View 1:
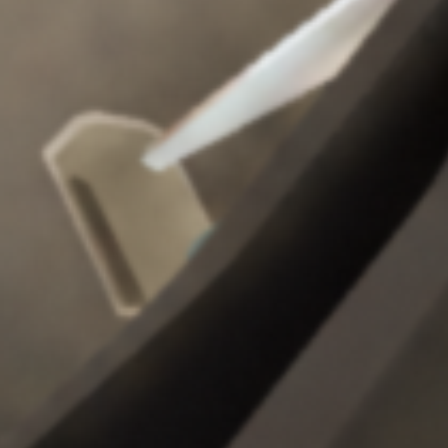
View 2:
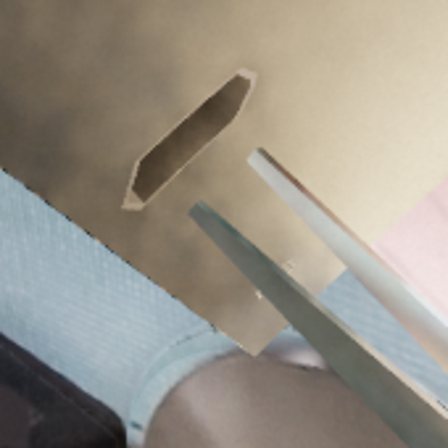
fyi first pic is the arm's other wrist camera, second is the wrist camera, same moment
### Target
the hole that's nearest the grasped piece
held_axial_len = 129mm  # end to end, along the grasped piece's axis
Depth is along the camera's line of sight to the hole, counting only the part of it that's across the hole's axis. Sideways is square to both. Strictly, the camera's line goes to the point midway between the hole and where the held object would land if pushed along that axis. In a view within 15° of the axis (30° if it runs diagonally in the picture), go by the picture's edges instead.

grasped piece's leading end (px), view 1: [173, 207]
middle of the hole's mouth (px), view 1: [142, 221]
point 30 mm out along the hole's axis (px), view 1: [315, 129]
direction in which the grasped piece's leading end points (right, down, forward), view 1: [-0.47, 0.39, 0.79]
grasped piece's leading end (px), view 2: [222, 178]
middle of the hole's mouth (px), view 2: [187, 139]
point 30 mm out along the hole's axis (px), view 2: [405, 363]
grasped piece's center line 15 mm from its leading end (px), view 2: [335, 285]
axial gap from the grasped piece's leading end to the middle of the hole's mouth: 5.3 mm
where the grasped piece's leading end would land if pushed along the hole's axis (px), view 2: [187, 142]
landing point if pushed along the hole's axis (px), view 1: [146, 221]

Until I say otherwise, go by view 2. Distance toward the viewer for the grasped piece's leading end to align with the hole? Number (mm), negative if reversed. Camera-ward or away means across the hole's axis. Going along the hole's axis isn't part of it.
0.3
